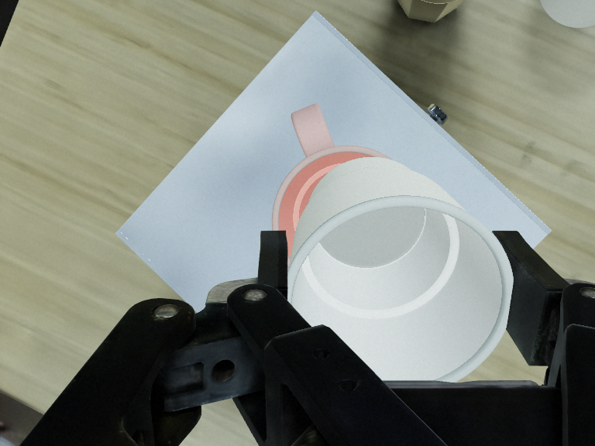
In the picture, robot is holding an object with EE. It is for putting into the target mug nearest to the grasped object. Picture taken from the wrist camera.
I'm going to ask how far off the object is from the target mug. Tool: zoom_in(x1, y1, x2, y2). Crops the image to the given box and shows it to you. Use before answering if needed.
zoom_in(220, 20, 570, 370)
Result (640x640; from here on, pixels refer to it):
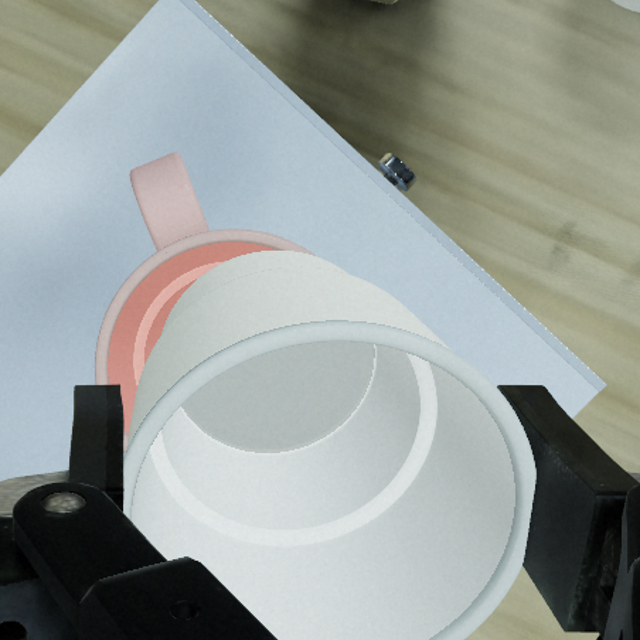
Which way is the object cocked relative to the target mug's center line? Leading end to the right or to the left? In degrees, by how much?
left, 5°
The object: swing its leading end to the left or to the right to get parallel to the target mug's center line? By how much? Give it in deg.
right, 5°
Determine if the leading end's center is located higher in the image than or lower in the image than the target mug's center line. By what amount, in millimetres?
higher, 3.1 mm
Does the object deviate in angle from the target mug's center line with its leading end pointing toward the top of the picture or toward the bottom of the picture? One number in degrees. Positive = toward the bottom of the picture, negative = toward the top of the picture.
-19
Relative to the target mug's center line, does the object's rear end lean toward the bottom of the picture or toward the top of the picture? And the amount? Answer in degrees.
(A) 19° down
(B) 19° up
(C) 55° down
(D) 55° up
A
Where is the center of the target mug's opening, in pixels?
[231, 368]
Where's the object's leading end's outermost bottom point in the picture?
[265, 458]
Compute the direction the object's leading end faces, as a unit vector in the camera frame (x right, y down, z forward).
[0.00, -0.38, 0.92]
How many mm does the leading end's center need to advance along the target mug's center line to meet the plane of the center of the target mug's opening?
Can't tell exactly when looking along the axis: probably 0 to 23 mm. A look from the side would help.
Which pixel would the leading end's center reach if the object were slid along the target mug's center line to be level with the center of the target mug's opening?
[268, 354]
